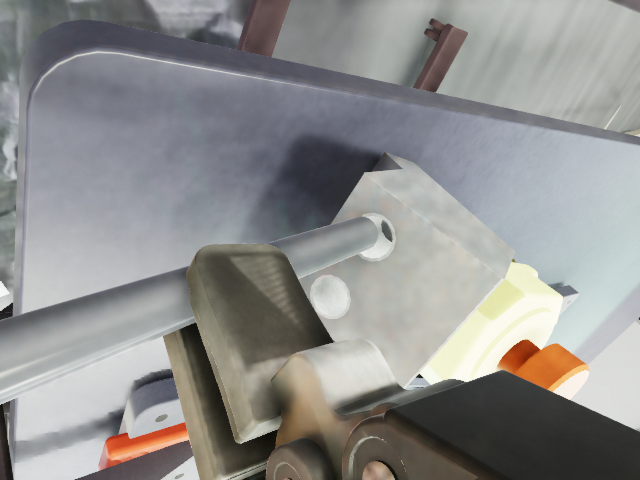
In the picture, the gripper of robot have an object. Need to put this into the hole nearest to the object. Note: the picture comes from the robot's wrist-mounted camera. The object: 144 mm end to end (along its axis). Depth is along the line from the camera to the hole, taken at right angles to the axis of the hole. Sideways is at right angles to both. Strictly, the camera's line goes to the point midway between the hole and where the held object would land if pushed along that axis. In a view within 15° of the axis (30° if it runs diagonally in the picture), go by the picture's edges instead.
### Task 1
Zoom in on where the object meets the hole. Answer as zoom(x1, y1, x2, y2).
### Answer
zoom(280, 170, 410, 300)
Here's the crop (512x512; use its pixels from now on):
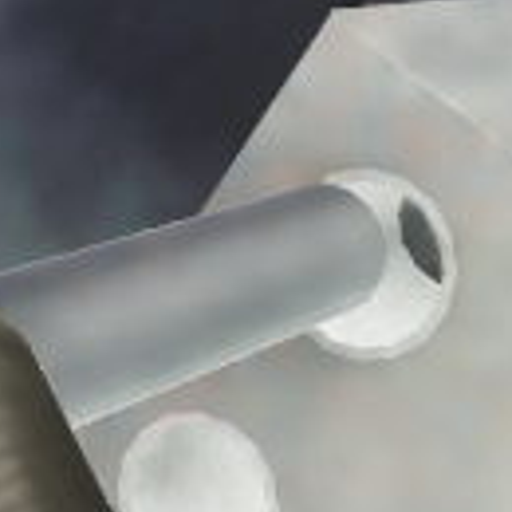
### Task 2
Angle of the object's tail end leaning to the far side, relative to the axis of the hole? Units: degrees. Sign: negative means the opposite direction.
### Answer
8
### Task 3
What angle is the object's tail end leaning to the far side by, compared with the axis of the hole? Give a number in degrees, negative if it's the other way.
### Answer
8
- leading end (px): (338, 246)
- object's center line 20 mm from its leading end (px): (208, 294)
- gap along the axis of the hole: 5 mm
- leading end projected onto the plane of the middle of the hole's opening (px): (359, 237)
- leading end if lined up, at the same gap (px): (343, 274)
